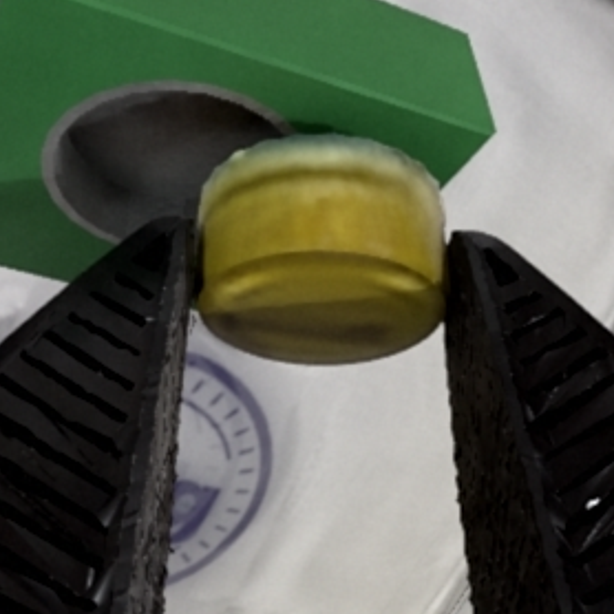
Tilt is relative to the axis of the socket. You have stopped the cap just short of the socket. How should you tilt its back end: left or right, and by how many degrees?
Right, 5°

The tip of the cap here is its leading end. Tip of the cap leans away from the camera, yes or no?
No

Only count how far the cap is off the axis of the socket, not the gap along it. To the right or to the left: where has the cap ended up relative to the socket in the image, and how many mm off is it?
To the right, 17 mm

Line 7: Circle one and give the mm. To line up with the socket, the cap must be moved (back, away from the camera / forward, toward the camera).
Forward, toward the camera, 2 mm
